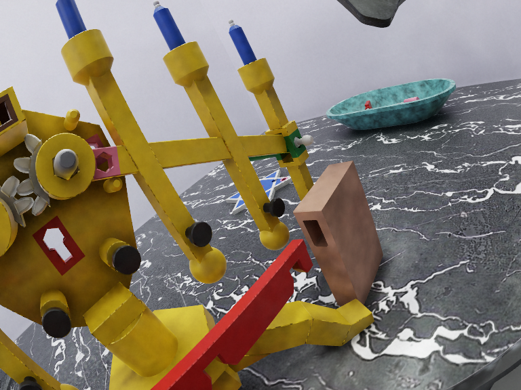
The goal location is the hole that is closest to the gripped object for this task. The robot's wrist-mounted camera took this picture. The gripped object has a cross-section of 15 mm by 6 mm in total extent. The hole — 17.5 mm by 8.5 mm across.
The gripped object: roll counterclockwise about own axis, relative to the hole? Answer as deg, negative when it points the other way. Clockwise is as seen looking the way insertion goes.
2
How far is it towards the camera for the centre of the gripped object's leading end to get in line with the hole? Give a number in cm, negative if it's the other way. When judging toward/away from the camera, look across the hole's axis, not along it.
-0.36
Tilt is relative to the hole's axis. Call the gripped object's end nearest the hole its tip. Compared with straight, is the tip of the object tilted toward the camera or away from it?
The tip is tilted 7° away from the camera.
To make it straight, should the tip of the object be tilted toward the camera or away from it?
The tip should be tilted 7° toward the camera.
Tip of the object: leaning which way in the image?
Right
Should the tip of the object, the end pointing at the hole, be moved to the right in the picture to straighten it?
No
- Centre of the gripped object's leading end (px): (303, 252)
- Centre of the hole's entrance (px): (315, 233)
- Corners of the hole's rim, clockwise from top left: (302, 220), (316, 219), (328, 246), (314, 246)
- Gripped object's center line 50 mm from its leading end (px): (235, 335)
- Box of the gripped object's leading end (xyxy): [292, 238, 314, 265]
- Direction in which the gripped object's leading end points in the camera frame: [0.56, -0.45, 0.69]
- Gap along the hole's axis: 1.60 cm
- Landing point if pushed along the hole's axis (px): (318, 229)
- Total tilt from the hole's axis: 7°
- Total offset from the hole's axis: 0.36 cm
